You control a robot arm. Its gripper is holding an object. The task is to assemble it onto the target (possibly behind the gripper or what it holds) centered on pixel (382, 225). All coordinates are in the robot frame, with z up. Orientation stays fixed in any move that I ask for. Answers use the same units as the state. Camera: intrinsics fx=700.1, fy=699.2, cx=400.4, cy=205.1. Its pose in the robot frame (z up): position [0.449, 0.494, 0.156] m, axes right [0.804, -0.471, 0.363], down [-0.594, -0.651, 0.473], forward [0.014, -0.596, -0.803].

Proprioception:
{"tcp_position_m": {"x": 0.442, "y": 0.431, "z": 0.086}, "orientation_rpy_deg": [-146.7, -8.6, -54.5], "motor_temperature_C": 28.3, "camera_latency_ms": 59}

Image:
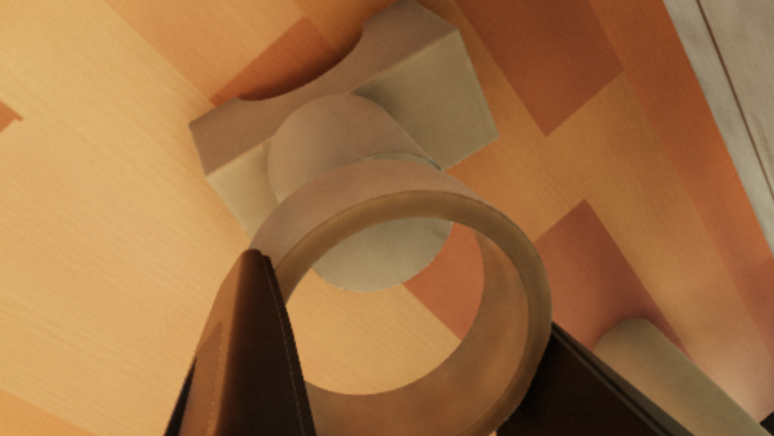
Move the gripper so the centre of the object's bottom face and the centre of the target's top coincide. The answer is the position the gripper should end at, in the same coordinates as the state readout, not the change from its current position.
{"x": 0.448, "y": 0.424, "z": 0.064}
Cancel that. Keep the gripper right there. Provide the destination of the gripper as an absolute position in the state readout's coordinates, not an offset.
{"x": 0.442, "y": 0.431, "z": 0.086}
